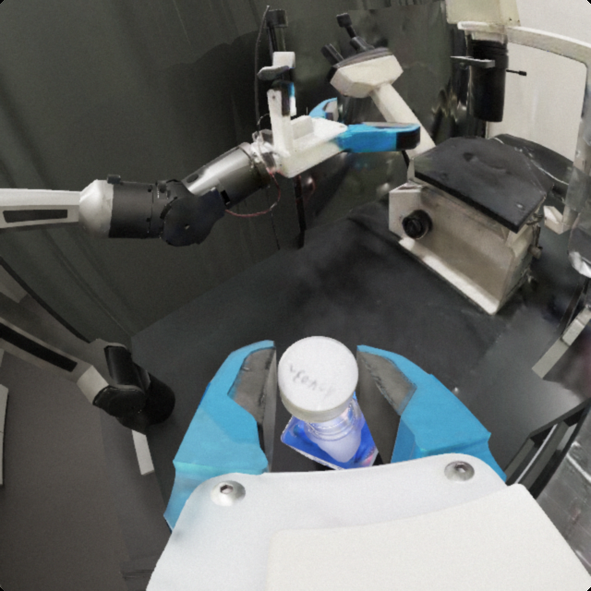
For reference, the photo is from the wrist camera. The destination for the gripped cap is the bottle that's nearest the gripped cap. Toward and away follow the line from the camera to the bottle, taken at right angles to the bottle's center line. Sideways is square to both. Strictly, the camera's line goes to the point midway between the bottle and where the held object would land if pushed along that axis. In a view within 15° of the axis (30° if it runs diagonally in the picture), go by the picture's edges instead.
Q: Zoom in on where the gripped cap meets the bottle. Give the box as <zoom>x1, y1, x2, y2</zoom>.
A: <zoom>250, 340, 370, 460</zoom>
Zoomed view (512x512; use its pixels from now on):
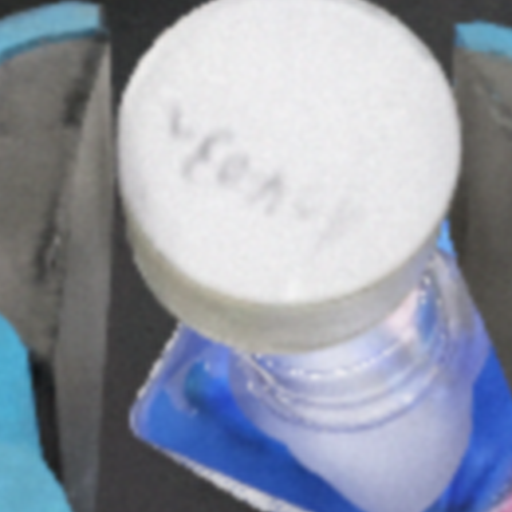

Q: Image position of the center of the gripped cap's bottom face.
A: (283, 200)

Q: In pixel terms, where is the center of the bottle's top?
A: (320, 276)

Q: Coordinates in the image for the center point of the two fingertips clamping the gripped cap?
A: (283, 99)

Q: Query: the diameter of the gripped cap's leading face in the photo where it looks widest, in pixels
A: 317 px

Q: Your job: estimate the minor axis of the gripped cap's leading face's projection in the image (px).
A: 297 px

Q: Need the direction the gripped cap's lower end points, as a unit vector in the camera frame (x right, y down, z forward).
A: [0.05, 0.59, 0.81]

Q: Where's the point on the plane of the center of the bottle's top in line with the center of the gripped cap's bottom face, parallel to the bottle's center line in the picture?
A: (321, 276)

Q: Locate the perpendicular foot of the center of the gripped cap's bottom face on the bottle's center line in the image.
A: (283, 201)

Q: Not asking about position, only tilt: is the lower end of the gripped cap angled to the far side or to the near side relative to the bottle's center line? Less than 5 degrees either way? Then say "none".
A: Far side

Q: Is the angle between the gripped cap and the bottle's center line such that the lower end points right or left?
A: Left

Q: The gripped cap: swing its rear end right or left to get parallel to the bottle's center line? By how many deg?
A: Left, 9 degrees

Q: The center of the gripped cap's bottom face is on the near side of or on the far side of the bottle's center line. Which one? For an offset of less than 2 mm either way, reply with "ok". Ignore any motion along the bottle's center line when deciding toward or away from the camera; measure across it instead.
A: ok
